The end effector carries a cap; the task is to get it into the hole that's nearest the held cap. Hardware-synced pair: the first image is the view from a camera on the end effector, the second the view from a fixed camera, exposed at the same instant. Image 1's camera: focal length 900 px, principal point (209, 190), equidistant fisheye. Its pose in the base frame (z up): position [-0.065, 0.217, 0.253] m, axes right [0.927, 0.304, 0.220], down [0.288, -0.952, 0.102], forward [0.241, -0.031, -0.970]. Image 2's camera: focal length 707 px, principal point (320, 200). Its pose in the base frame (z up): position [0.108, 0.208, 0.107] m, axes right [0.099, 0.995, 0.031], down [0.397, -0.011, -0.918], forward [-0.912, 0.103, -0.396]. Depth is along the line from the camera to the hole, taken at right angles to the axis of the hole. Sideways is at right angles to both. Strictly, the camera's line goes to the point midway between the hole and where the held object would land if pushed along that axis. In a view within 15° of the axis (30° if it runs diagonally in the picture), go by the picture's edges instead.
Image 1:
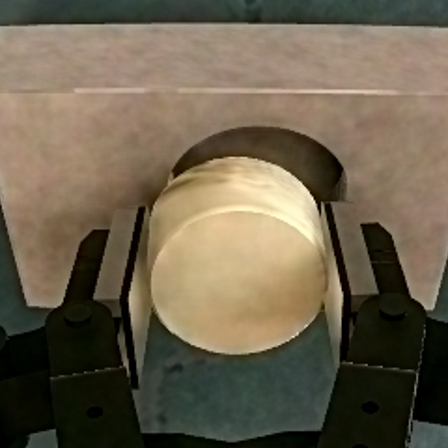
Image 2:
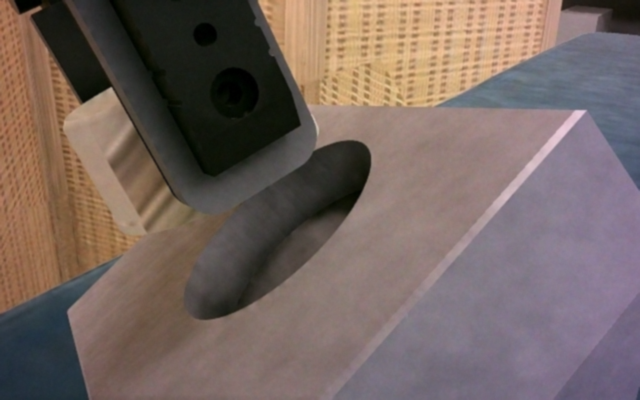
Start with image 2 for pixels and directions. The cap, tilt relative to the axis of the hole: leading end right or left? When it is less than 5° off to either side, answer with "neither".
Left
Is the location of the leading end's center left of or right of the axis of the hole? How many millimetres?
Left, 0.9 mm
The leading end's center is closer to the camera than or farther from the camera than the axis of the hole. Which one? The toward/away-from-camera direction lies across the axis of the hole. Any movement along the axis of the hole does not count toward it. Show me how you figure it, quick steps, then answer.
Image 2: leading end at (218, 173), hole at (273, 224)
Image 1: leading end at (234, 234), hole at (258, 196)
Let g be the gap along the axis, d the offset away from image 2's camera, and s the offset to the right in image 2
s ≈ -0.9 mm
In image 2 it looks 13.1 mm out along the axis: 0.94 g + 0.35 d = 13.1
In image 1 it looks -5.2 mm across the axis (right is positive): -0.99 d + 0.16 s = -5.2
Solving: g = 12.0 mm, d = 5.1 mm
So: Farther
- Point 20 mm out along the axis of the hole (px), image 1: (258, 260)
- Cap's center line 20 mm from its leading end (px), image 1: (238, 286)
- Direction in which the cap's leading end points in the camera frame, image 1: [-0.01, -0.48, 0.87]
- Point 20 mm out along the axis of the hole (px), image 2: (195, 141)
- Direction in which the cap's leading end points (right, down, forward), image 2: [0.41, 0.85, 0.34]
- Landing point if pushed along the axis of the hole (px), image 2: (263, 220)
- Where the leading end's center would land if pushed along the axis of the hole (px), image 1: (235, 196)
